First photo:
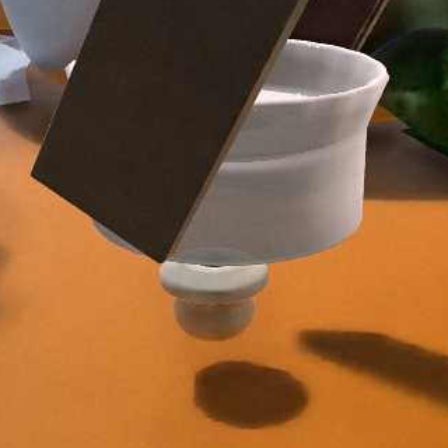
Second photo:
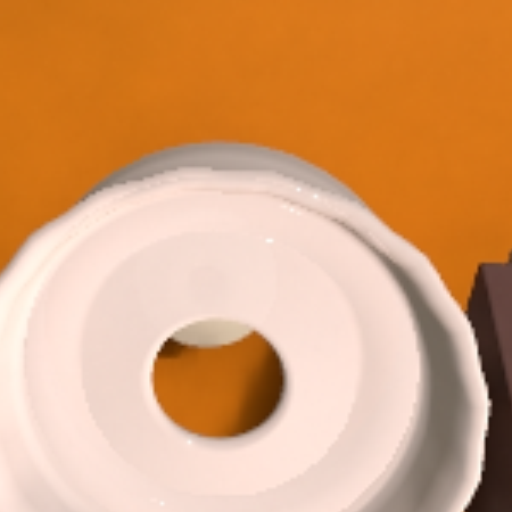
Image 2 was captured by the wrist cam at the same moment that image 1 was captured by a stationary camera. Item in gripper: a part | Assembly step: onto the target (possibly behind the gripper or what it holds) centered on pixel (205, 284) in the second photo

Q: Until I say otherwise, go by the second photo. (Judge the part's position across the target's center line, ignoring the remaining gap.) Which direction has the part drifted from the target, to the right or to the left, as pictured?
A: It has drifted to the right.
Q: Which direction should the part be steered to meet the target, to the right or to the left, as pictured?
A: It should be steered to the left.
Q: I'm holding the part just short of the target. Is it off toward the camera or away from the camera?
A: It's off away from the camera.
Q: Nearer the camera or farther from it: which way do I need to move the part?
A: Nearer the camera.
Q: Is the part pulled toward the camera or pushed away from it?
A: pushed
